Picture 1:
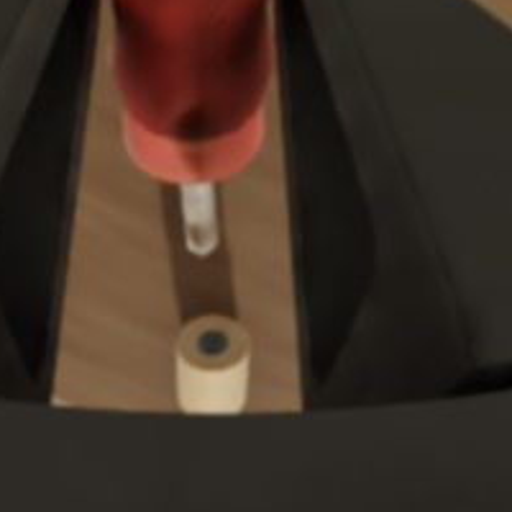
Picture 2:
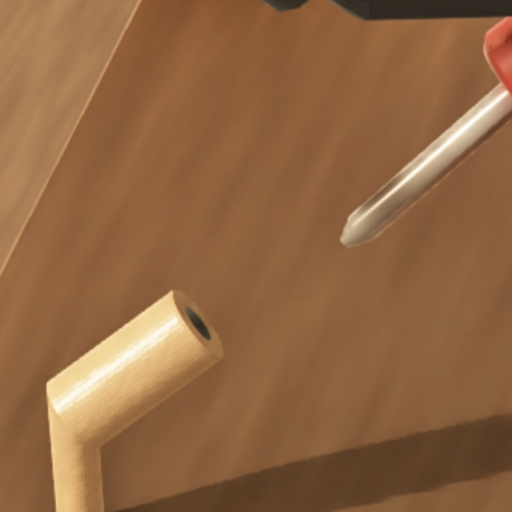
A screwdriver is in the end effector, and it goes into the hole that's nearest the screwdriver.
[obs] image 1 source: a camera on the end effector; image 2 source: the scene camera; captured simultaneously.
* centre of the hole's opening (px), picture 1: [212, 342]
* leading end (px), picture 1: [203, 251]
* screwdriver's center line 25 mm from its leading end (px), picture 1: [201, 171]
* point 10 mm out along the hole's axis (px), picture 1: [213, 317]
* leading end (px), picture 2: [343, 243]
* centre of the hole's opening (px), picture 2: [198, 323]
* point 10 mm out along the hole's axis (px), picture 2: [251, 285]
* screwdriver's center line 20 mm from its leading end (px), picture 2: [446, 158]
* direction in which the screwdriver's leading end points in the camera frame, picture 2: [-0.72, 0.62, 0.33]
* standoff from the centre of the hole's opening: 23.9 mm
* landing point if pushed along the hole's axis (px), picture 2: [216, 335]
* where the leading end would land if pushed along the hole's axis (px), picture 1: [203, 318]

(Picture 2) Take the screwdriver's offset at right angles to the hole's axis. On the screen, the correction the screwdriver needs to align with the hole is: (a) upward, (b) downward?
(a) upward

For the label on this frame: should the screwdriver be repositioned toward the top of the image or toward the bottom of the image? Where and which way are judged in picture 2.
Top

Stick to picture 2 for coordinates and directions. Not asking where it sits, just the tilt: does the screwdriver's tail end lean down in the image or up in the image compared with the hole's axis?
up

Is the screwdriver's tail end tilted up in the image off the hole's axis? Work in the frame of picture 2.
yes

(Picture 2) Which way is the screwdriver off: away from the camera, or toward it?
away

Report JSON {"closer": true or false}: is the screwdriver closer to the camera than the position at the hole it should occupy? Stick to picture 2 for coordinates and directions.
{"closer": false}

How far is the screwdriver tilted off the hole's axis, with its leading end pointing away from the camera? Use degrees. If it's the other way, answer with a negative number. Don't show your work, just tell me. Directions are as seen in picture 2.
2.1

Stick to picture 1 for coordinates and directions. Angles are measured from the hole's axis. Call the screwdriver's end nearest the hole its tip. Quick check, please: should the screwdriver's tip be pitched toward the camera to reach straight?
Yes

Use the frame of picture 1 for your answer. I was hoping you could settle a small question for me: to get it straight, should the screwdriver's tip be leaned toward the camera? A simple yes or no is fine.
Yes
